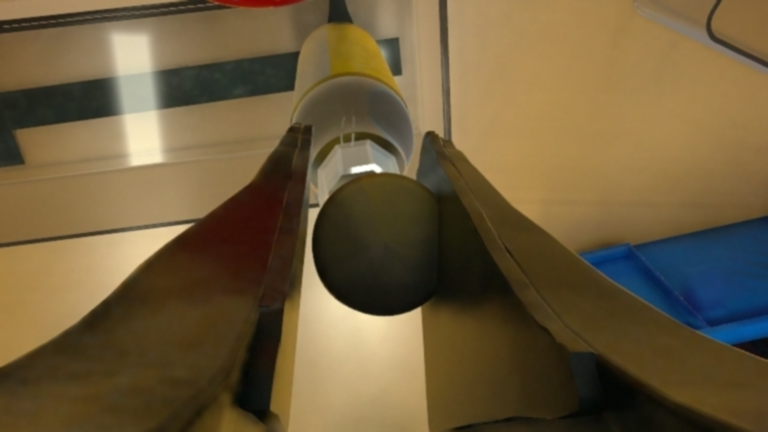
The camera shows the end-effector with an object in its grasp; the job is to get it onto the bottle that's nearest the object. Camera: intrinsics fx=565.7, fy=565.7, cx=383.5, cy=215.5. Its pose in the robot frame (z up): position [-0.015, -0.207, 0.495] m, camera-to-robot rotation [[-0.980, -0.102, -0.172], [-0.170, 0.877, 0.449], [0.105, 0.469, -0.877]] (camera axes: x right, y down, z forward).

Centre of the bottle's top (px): (363, 205)
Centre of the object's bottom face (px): (375, 250)
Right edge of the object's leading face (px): (435, 240)
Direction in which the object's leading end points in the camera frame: [-0.11, 0.14, 0.98]
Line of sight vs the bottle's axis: 27°
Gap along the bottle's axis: 12.1 mm
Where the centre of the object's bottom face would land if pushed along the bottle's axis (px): (370, 223)
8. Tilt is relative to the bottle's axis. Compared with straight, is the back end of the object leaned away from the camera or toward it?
Toward the camera
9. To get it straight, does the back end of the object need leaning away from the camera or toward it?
Away from the camera
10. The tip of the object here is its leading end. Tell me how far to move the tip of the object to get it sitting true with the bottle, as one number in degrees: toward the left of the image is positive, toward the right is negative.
-6°
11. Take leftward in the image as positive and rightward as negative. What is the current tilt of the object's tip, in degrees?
6°
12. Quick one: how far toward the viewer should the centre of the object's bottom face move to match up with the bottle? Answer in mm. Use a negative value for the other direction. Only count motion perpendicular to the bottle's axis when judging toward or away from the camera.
5.1
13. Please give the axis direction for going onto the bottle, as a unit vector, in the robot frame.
[0.00, 0.00, -1.00]
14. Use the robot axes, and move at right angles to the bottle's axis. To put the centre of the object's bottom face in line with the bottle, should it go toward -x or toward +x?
+x
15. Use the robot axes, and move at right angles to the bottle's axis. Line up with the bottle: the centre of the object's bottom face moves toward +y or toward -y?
-y
